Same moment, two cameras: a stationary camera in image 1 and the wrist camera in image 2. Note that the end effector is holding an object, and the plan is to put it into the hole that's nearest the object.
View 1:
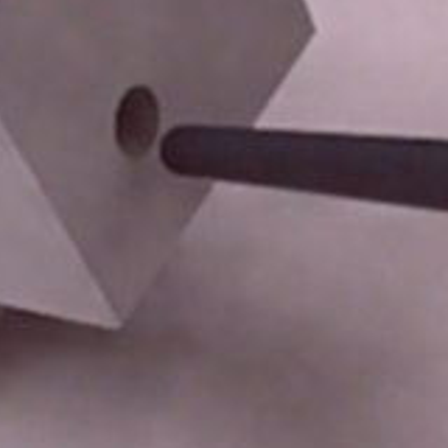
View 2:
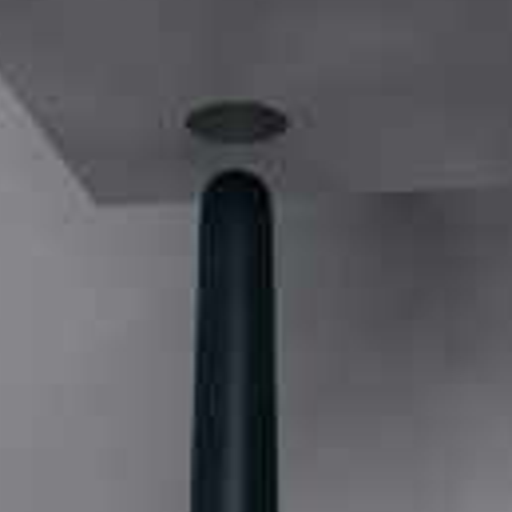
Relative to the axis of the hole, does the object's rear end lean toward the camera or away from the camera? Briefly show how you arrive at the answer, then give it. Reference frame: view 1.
Leading end at (165, 148)
20 mm back along its center line: (372, 168)
If it were straight, that would be at (375, 176)
The difference has a component of 3.7 px toward the camera
At about 6.05 px/mm, that's 3.7 / 6.05 = 0.6 mm
Its rear end leans asin(0.6 / 20) = 2° that way, so its leading end points away from the camera
Final answer: Toward
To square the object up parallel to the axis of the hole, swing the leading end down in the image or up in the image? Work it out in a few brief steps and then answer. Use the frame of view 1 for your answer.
Leading end at (165, 148)
20 mm back along its center line: (372, 168)
If it were straight, that would be at (375, 176)
The difference has a component of 7.7 px up in the image
At about 13.07 px/mm, that's 7.7 / 13.07 = 0.6 mm
Its rear end leans asin(0.6 / 20) = 2° that way, so its leading end points down in the image
Final answer: Up
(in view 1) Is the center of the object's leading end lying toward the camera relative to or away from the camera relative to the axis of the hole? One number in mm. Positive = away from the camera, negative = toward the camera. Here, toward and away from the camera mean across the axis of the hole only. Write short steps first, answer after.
View 1: leading end at (165, 148), hole at (137, 121)
View 2: leading end at (236, 173), hole at (236, 123)
Let g be the gap along the axis, d the offset away from view 1's camera, and s the offset downward in view 1
s ≈ 1.9 mm
In view 1 it looks 2.6 mm out along the axis: 0.79 g + 0.61 d - 0.01 s = 2.6
In view 2 it looks 0.0 mm across the axis (right is positive): 0.79 d - 0.62 s = 0.0
Solving: g = 2.2 mm, d = 1.5 mm
Final answer: 1.5
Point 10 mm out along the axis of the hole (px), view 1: (236, 134)
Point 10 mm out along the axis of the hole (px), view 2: (236, 286)
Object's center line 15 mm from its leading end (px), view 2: (235, 411)
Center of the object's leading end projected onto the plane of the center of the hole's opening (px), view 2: (236, 139)
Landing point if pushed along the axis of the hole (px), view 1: (145, 145)
